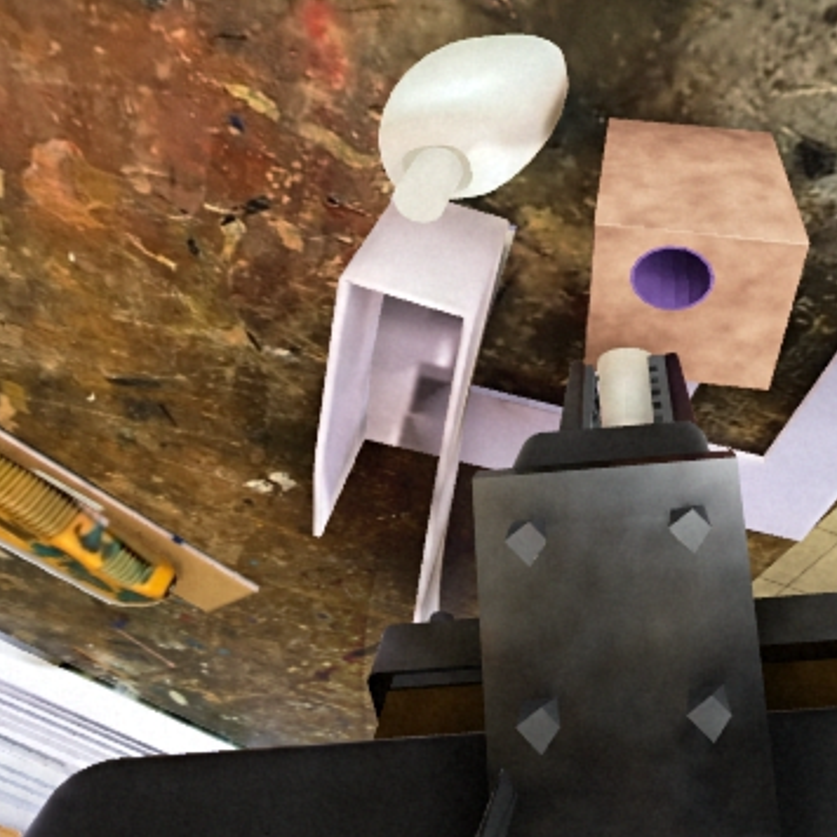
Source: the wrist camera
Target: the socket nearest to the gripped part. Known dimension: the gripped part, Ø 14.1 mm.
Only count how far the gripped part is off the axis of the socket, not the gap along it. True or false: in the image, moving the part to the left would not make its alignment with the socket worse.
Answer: False

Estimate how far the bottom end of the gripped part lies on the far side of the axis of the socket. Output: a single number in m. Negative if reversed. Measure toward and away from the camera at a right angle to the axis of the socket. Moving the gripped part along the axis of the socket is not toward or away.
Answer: +0.0170

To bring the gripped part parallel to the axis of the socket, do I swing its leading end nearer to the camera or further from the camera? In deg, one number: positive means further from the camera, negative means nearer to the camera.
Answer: +14

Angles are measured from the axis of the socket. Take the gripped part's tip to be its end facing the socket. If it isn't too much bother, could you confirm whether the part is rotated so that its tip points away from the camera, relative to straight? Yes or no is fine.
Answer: No
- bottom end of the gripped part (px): (625, 362)
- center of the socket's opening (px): (672, 279)
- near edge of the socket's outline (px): (673, 248)
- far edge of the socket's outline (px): (671, 308)
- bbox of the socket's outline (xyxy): [633, 248, 710, 307]
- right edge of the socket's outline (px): (711, 280)
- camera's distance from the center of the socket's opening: 16.1 cm

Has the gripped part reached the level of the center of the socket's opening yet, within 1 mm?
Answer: no
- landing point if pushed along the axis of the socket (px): (627, 327)
